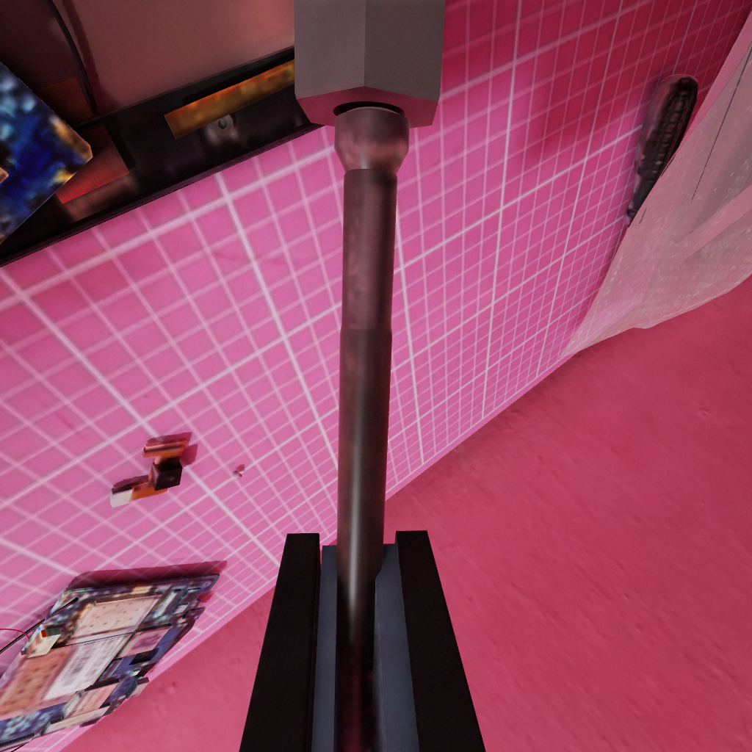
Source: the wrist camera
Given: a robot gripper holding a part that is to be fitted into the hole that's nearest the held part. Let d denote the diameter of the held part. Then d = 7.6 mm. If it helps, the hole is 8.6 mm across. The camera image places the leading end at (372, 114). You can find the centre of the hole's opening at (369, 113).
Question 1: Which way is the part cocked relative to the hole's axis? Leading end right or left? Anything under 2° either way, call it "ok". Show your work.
Leading end at (372, 114)
50 mm back along its center line: (359, 554)
If it were straight, that would be at (360, 550)
The difference has a component of 0.9 px left
At about 7.94 px/mm, that's 0.9 / 7.94 = 0.1 mm
Its tail end leans asin(0.1 / 50) = 0° that way
=> ok
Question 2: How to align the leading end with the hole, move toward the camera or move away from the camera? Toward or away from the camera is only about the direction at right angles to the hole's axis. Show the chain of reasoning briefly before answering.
Leading end at (372, 114), hole at (369, 113)
Gap along the axis ≈ 2.7 mm
Pushed straight in, it lands at (373, 85)
Its miss has a component of 27.8 px toward the camera
Scale that way ≈ 3.01 px/mm
Offset = 27.8 / 3.01 = 9.2 mm
=> Away
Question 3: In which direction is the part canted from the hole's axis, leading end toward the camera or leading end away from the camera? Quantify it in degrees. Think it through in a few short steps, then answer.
If it were straight, the part would be seen about 75° from end-on
It's seen about 74° from end-on
Its tail end leans 75 - 74 = 1° toward the camera, so its leading end points away from the camera
=> 1° away
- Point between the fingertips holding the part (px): (356, 603)
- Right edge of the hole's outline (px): (405, 114)
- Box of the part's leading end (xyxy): [334, 102, 410, 126]
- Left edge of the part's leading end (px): (334, 113)
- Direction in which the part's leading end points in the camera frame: [0.03, -0.97, -0.23]
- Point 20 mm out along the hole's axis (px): (364, 284)
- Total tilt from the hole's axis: 1°
